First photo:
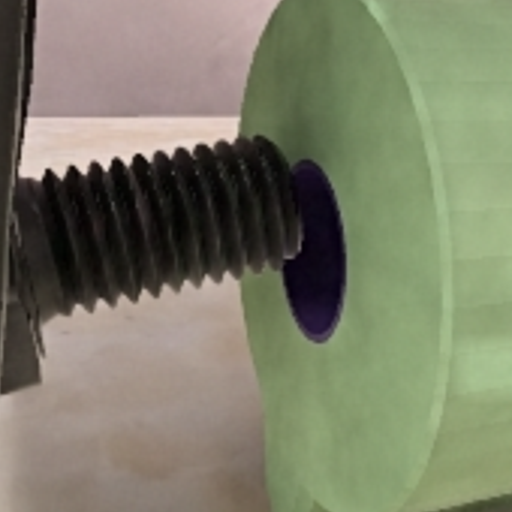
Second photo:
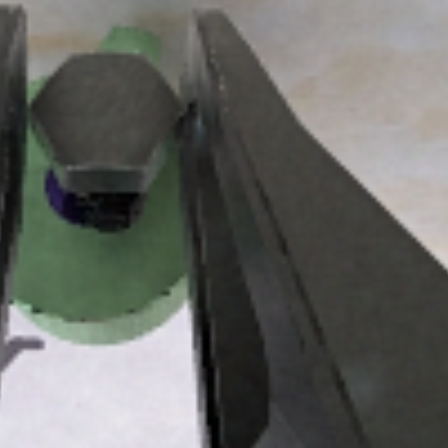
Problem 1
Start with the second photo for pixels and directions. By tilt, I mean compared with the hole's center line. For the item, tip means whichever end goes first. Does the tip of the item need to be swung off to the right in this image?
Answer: Yes.
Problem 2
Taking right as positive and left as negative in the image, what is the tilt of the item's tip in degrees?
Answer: -3°
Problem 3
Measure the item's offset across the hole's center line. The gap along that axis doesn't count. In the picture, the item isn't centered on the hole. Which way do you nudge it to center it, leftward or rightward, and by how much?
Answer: Leftward, 3.3 mm
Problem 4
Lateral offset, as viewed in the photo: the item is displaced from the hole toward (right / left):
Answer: Right
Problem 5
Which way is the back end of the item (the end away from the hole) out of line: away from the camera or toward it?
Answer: Away from the camera
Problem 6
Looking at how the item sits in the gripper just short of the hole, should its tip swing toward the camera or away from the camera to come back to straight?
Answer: Its tip should swing 8° away from the camera.
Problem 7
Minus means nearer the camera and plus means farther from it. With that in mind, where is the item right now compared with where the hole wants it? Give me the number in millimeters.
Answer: -5.5 mm
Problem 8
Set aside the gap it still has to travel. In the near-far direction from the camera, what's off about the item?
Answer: It's too near the camera.
